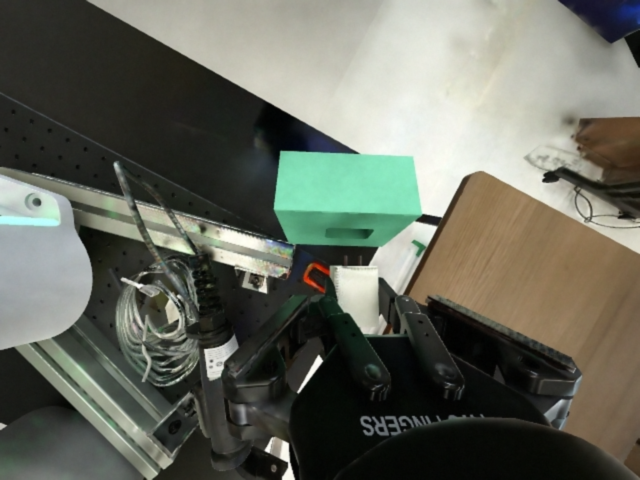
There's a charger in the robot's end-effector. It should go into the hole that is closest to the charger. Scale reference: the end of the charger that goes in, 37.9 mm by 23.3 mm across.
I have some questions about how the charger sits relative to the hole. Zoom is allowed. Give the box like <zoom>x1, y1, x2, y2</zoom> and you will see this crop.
<zoom>290, 190, 430, 330</zoom>
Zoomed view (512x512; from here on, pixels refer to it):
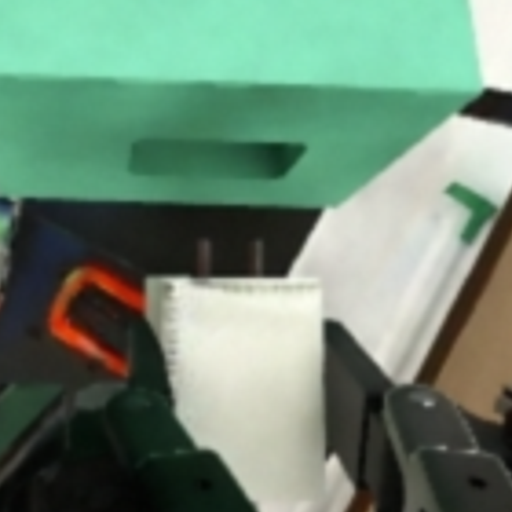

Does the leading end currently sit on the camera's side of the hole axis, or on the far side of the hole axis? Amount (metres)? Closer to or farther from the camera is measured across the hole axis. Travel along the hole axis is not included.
Can't tell exactly from this view: somewhere between 0.0080 m to the camera's side and 0.0040 m to the far side. I'd look again from closer, or from another side.

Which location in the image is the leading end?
[229, 240]

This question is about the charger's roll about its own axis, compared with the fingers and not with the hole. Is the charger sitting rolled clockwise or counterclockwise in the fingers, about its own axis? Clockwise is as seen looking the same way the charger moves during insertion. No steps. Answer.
clockwise

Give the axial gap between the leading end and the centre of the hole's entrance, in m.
0.0211

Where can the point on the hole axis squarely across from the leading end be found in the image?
[214, 242]

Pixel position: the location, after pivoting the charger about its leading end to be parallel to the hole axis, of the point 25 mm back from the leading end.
[232, 347]

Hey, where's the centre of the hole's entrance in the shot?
[212, 160]

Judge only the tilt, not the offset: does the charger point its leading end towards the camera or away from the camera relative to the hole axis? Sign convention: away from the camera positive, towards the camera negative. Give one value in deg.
-11

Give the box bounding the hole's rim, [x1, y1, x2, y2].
[127, 137, 312, 180]

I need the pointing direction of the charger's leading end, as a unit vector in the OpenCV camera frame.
[0.01, -0.99, 0.13]

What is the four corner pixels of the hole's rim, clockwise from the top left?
[132, 137], [312, 143], [281, 180], [127, 175]

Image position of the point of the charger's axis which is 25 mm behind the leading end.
[231, 347]

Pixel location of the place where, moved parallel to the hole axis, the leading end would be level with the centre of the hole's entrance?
[227, 157]

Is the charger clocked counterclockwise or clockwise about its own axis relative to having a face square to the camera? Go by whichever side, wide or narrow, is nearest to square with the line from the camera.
clockwise

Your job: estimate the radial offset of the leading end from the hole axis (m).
0.0041
